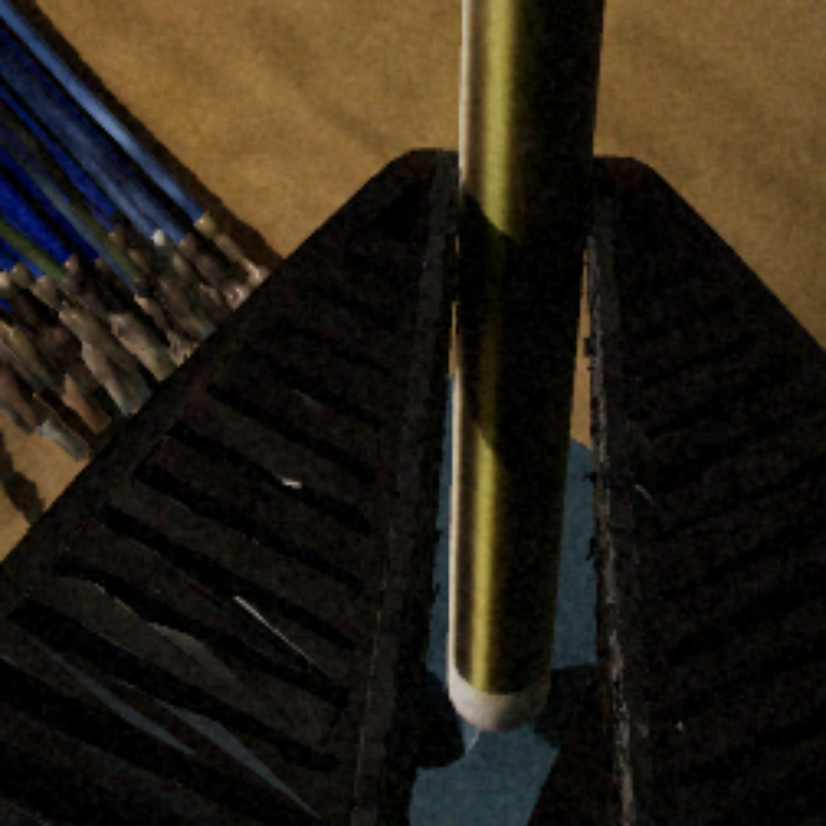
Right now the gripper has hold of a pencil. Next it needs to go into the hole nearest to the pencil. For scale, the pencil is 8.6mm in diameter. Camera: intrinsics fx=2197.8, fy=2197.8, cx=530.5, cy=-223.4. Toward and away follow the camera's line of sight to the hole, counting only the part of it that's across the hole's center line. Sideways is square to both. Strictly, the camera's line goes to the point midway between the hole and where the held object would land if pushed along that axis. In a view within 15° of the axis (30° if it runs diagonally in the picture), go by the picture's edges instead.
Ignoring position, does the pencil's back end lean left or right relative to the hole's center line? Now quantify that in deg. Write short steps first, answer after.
Leading end at (498, 687)
50 mm back along its center line: (517, 325)
If it were straight, that would be at (690, 322)
The difference has a component of 151.6 px left
At about 14.34 px/mm, that's 151.6 / 14.34 = 10.6 mm
Its back end leans asin(10.6 / 50) = 12° that way, so its leading end points right
=> left, 12°

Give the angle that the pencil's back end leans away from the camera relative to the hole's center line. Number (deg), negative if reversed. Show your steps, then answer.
Leading end at (498, 687)
50 mm back along its center line: (517, 325)
If it were straight, that would be at (690, 322)
The difference has a component of 70.9 px towards the camera
At about 10.74 px/mm, that's 70.9 / 10.74 = 6.6 mm
Its back end leans asin(6.6 / 50) = 8° that way, so its leading end points away from the camera
=> -8

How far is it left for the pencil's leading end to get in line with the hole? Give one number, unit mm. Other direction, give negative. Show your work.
Leading end at (498, 687), hole at (421, 706)
Gap along the axis ≈ 4.9 mm
Pushed straight in, it lands at (482, 717)
Its miss has a component of 59.8 px right
Scale that way ≈ 11.87 px/mm
Offset = 59.8 / 11.87 = 5.0 mm
=> +5.0

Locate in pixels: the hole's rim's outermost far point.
(447, 656)

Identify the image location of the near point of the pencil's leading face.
(477, 733)

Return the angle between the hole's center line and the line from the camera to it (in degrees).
32°

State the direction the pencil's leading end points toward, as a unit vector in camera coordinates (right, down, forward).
[-0.04, 0.77, 0.64]

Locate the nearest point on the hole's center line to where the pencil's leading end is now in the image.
(436, 676)
